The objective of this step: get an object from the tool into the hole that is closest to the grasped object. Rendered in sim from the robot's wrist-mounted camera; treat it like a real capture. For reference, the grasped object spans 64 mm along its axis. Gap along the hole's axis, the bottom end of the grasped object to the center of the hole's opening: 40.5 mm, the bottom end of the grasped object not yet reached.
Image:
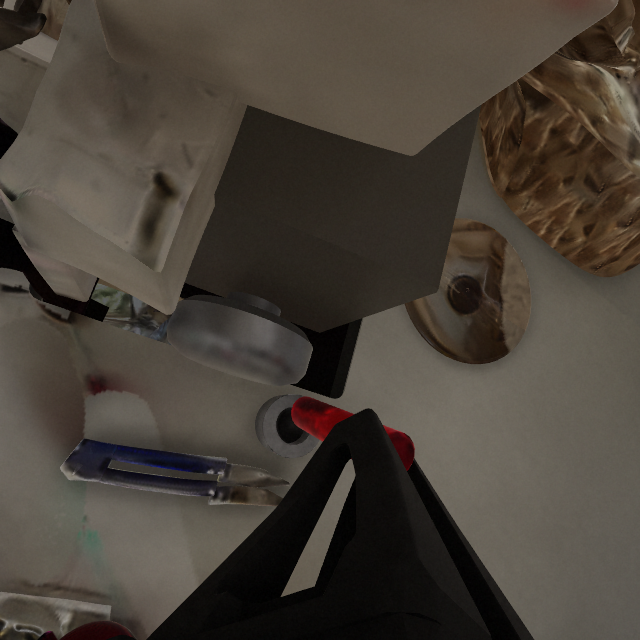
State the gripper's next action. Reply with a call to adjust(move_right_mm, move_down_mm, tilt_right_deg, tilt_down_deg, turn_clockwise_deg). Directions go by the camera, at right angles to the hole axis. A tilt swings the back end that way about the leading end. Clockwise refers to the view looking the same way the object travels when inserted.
adjust(5.8, 6.8, -6, -9, 0)
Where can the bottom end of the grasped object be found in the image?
(304, 412)
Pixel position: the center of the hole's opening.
(293, 425)
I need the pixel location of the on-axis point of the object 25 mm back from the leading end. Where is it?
(331, 424)
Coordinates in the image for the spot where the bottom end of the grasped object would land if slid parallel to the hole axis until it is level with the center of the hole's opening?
(282, 411)
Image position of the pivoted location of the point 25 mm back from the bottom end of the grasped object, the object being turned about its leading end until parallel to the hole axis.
(324, 413)
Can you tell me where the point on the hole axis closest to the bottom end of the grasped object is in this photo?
(318, 429)
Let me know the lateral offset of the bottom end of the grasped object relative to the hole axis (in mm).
8.9 mm
